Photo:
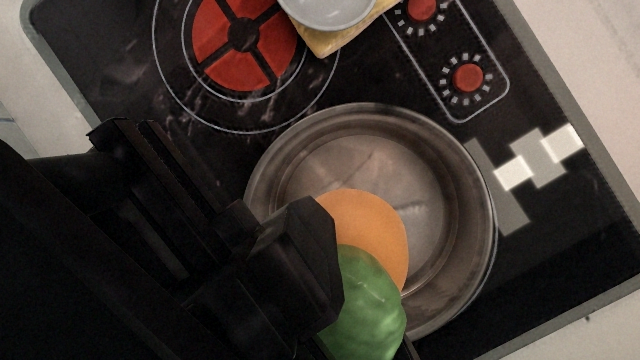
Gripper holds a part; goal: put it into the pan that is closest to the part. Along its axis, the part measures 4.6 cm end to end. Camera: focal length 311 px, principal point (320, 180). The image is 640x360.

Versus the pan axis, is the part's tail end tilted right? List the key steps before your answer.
Leading end at (350, 238)
30 mm back along its center line: (338, 293)
If it were straight, that would be at (349, 274)
The difference has a component of 12.6 px left
At about 3.93 px/mm, that's 12.6 / 3.93 = 3.2 mm
Its tail end leans asin(3.2 / 30) = 6° that way, so its leading end points right
Answer: No

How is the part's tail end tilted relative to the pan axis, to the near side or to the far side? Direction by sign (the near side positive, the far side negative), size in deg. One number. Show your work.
Leading end at (350, 238)
30 mm back along its center line: (338, 293)
If it were straight, that would be at (349, 274)
The difference has a component of 20.4 px to the far side
At about 3.76 px/mm, that's 20.4 / 3.76 = 5.4 mm
Its tail end leans asin(5.4 / 30) = 10° that way, so its leading end points to the near side
Answer: -10

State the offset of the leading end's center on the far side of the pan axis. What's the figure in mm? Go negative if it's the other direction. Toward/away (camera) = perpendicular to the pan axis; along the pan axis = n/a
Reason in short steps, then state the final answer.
Leading end at (350, 238), pan at (363, 231)
Gap along the axis ≈ 12.1 mm
Pushed straight in, it lands at (350, 229)
Its miss has a component of 2.4 px to the near side
Scale that way ≈ 2.53 px/mm
Offset = 2.4 / 2.53 = 0.9 mm
Answer: -0.9
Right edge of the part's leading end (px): (406, 240)
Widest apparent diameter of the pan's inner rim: 235 px
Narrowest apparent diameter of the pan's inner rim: 226 px
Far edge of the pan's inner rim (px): (368, 341)
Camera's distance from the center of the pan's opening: 12.2 cm
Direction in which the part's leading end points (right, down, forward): [0.20, -0.29, 0.94]
